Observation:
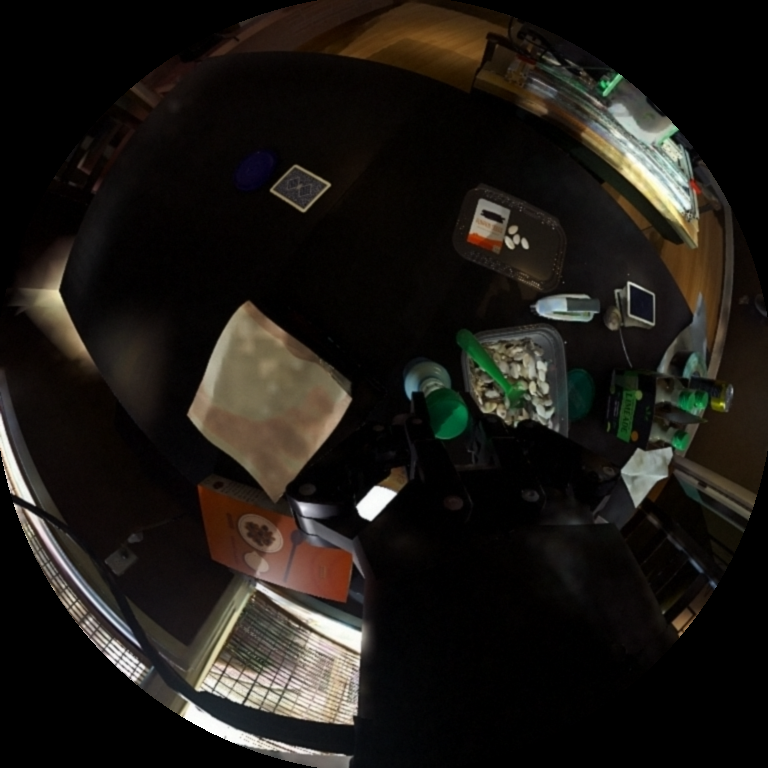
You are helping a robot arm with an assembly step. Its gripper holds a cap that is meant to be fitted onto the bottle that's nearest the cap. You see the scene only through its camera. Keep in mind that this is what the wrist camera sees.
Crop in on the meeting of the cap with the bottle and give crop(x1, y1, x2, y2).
crop(390, 350, 490, 450)
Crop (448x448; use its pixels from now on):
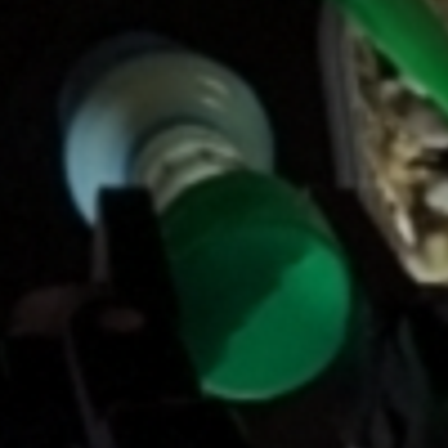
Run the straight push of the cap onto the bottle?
Not yet. Tilt the cap's tail end 8.6° up in the image, pivoting on its leading end. Shift the cap 3 mm right and 4 mm down in the image. Then push it straight on.
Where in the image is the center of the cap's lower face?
(234, 256)
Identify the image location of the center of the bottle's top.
(210, 216)
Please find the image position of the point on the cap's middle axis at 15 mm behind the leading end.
(254, 301)
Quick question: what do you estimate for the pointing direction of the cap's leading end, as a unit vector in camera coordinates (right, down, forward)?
[0.03, -0.30, 0.95]
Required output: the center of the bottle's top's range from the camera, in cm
21.0 cm
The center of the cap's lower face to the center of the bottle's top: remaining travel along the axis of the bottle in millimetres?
Hard to tell from nearly end-on: roughly 41 to 63 mm. A look from the side would settle it.
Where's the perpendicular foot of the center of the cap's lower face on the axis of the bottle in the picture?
(255, 282)
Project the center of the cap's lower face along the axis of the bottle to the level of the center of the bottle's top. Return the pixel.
(194, 195)
